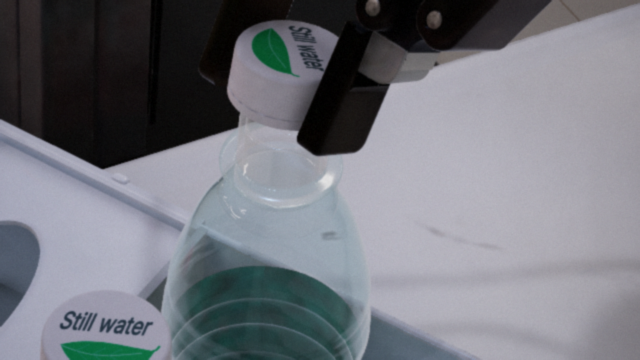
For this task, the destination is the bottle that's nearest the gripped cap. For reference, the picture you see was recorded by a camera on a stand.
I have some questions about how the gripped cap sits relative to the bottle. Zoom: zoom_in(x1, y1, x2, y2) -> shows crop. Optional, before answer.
zoom_in(150, 0, 360, 210)
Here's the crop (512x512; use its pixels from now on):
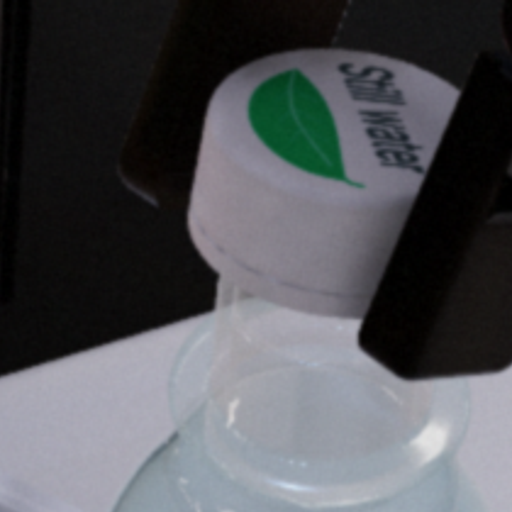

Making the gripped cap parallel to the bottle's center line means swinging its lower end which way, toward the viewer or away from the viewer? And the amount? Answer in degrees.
9° away

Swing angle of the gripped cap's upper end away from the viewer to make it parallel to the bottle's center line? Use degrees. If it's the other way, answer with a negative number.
-9

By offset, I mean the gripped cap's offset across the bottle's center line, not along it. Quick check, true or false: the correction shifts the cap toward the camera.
True

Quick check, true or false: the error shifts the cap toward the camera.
False

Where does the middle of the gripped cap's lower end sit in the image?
[333, 236]

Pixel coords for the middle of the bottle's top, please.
[330, 292]

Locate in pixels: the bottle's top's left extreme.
[216, 280]

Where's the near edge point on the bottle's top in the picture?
[322, 370]

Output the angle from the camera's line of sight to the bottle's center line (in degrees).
48

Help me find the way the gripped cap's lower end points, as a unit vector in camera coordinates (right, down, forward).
[-0.14, 0.81, 0.58]

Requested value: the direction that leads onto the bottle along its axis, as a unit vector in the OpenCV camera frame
[-0.08, 0.72, 0.69]

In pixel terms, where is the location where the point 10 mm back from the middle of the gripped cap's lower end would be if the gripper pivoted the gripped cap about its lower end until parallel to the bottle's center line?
[340, 169]

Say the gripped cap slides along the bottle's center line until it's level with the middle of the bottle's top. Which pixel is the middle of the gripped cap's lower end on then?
[329, 281]
